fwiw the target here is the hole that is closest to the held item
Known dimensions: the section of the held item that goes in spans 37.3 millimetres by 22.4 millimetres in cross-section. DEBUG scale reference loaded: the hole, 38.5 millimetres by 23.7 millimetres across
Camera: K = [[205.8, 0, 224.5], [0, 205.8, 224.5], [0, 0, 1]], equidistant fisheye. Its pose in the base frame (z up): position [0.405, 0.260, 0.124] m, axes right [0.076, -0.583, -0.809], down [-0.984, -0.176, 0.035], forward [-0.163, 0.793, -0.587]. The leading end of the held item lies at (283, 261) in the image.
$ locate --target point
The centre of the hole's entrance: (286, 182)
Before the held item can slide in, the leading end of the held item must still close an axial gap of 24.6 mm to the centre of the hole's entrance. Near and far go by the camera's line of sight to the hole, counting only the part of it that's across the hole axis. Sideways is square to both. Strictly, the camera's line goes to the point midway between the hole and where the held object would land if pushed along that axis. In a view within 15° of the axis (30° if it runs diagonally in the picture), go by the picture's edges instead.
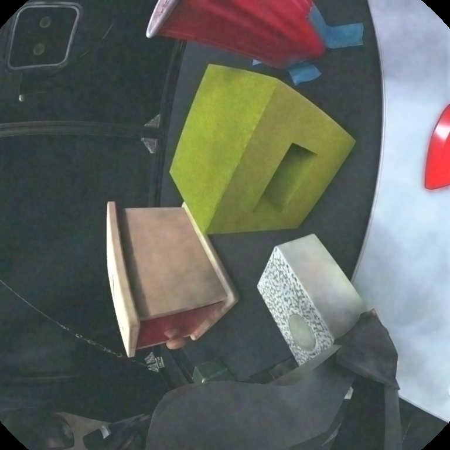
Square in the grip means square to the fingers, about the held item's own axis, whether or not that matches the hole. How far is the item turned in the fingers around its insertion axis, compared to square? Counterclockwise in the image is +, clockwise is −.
10.3°
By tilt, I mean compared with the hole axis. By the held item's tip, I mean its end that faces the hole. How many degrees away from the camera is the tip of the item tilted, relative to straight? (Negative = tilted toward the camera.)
4.0°
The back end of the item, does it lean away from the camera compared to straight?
No
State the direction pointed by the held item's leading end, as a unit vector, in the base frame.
[0.55, 0.83, -0.08]
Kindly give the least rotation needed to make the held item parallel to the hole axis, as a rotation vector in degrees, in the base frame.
[4, -3, 1]
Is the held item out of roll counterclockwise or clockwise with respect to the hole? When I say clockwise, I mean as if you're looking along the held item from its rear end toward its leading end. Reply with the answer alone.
Counterclockwise
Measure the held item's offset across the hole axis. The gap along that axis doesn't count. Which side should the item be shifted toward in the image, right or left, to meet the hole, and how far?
Right, 27.2 mm
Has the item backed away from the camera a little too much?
Yes
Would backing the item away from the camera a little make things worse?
Yes
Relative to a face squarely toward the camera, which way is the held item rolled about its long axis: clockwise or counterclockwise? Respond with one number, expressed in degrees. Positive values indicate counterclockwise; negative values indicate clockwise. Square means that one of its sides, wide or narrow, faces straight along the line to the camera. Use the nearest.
-34.1
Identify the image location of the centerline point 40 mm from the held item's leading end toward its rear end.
(326, 331)
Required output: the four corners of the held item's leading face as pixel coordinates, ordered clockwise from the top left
(275, 244), (313, 231), (288, 273), (256, 286)
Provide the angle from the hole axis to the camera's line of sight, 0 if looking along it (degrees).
56.9°
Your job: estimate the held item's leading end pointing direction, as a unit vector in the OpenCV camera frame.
[-0.38, -0.69, 0.62]
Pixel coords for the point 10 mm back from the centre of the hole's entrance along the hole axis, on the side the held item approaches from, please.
(299, 194)
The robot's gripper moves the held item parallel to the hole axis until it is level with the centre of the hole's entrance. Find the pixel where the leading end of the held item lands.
(257, 227)
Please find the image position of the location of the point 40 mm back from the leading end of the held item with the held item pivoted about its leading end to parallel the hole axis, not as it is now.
(330, 327)
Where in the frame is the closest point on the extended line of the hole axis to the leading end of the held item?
(320, 215)
